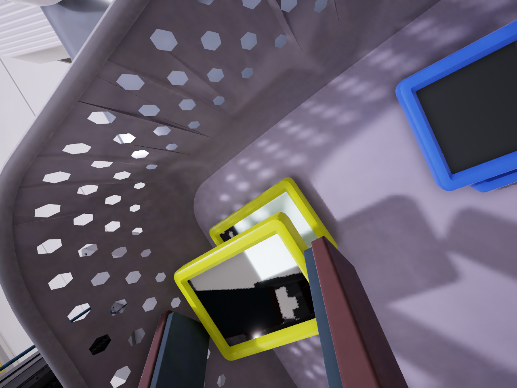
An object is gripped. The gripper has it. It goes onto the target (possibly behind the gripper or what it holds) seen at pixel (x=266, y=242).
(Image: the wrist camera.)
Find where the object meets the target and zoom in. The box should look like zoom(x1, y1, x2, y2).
zoom(140, 128, 400, 388)
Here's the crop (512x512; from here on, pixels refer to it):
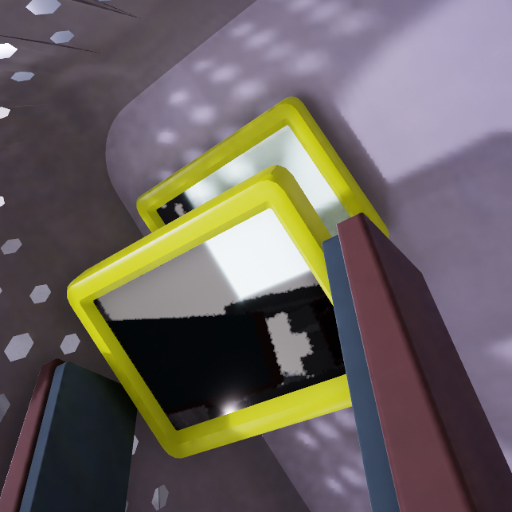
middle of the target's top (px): (249, 225)
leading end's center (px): (229, 312)
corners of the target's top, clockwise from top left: (128, 204), (288, 96), (393, 250), (216, 334)
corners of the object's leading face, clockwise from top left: (79, 272), (283, 157), (413, 361), (185, 436)
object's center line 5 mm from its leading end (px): (220, 328)
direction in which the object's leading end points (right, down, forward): [0.32, -0.22, 0.92]
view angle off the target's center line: 29°
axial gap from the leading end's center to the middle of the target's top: 28 mm
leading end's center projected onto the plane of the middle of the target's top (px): (267, 248)
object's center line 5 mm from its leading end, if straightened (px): (219, 328)
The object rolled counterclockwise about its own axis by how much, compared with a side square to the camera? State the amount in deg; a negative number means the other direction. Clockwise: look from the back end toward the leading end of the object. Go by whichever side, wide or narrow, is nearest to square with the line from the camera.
-29
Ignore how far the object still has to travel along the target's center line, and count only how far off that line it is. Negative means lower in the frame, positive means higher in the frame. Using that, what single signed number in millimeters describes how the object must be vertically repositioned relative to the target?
+5 mm
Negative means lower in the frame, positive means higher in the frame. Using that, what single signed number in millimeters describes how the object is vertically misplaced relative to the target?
-5 mm
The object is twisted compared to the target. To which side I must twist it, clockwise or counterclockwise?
Counterclockwise
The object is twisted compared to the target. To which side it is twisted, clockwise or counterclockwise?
Clockwise
